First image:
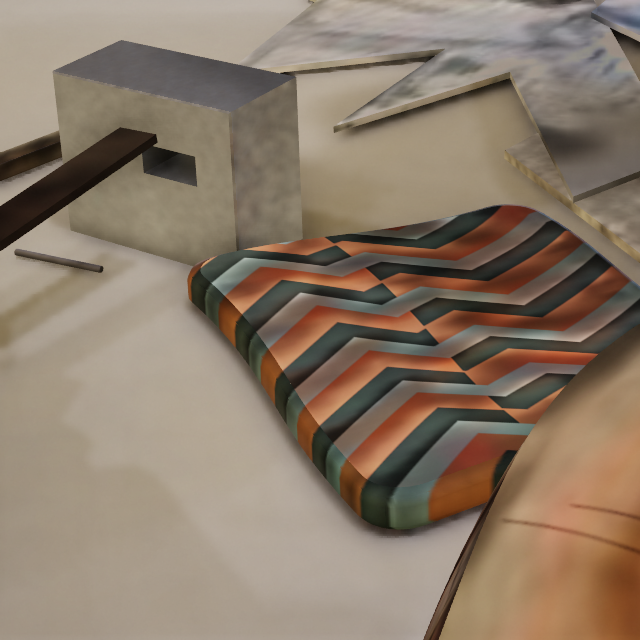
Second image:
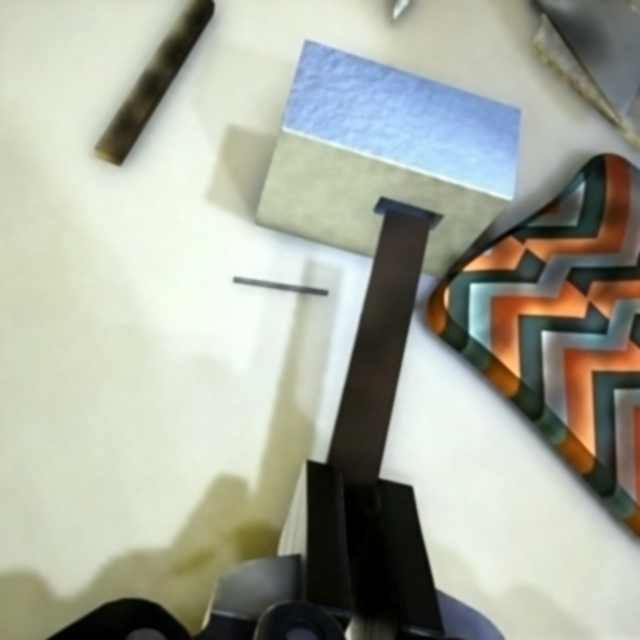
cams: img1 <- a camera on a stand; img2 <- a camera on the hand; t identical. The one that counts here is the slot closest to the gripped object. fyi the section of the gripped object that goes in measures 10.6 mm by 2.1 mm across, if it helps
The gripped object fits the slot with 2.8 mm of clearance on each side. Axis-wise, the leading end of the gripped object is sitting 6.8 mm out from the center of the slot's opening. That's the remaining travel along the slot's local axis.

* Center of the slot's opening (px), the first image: [169, 164]
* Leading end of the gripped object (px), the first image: [139, 134]
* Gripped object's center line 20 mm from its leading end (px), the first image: [82, 173]
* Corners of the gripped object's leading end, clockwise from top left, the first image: [121, 126], [156, 134], [157, 142], [123, 134]
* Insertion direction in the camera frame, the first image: [0.56, -0.41, 0.72]
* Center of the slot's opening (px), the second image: [407, 213]
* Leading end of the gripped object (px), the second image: [408, 214]
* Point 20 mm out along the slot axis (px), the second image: [395, 286]
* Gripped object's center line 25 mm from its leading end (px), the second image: [386, 318]
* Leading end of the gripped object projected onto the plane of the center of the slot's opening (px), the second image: [412, 189]
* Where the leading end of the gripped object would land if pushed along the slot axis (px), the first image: [158, 124]

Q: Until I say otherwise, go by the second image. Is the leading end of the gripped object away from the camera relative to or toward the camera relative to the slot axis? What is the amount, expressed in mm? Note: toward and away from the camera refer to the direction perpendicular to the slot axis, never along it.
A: 10.0 mm toward

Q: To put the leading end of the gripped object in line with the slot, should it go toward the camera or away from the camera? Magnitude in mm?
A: 10.0 mm away

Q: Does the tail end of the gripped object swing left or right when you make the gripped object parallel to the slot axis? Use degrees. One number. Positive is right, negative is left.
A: 2.2

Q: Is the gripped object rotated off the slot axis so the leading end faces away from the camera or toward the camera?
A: Toward

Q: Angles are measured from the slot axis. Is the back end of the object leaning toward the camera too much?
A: No

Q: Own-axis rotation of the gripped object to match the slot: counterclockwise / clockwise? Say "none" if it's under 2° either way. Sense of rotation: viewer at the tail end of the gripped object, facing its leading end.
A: none

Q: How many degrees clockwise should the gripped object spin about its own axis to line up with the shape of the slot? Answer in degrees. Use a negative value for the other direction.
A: 1.0

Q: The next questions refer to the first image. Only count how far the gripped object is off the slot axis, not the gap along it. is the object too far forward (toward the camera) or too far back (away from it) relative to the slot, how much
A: too far forward, 3.3 mm

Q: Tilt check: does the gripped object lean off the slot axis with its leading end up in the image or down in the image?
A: Up

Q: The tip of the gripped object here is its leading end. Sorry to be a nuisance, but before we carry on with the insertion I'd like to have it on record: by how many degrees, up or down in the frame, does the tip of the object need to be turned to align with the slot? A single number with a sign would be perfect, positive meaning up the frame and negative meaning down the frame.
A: -5.1°
